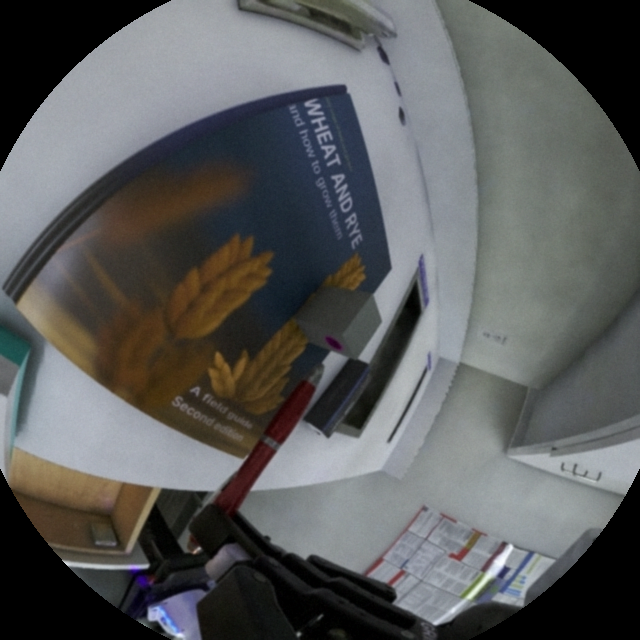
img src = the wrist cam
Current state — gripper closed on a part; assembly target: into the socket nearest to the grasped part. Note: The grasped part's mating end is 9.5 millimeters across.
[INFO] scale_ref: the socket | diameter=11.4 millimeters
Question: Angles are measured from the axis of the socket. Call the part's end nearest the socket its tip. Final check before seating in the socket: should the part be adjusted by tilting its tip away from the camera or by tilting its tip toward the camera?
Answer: It should be adjusted by tilting its tip 9° toward the camera.
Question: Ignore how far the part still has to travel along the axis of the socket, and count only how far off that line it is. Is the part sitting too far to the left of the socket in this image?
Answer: No
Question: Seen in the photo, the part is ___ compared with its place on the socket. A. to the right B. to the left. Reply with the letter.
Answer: A
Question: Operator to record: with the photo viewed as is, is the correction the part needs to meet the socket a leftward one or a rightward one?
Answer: Leftward
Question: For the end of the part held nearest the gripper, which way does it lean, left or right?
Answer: right
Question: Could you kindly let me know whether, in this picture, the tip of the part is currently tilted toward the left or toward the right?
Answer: The tip is tilted toward the left.
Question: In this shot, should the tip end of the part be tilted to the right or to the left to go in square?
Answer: It should be tilted to the right.
